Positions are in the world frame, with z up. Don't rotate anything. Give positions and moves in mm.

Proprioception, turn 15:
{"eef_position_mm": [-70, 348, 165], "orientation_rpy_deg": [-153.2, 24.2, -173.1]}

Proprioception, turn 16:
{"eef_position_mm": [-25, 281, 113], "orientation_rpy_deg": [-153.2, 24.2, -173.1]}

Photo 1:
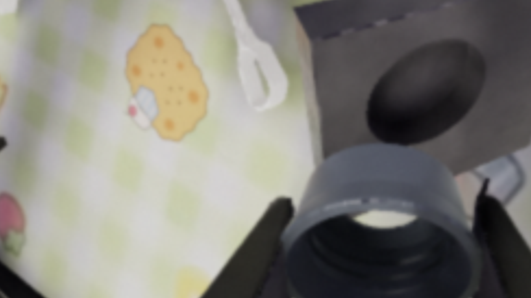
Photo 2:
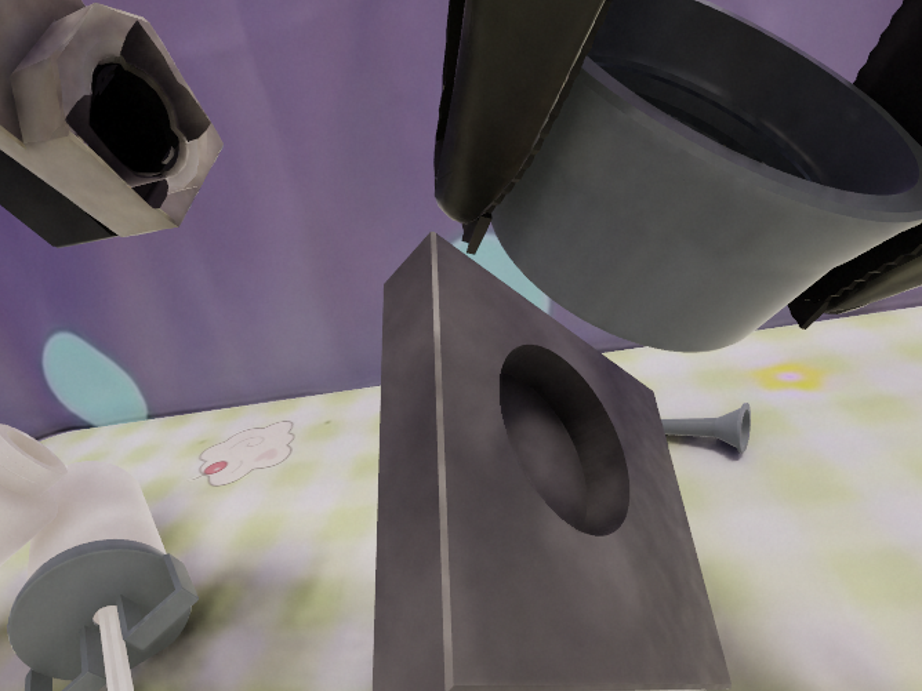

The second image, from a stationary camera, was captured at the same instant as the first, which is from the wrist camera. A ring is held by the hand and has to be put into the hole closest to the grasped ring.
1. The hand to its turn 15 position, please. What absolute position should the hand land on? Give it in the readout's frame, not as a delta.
[-70, 348, 165]
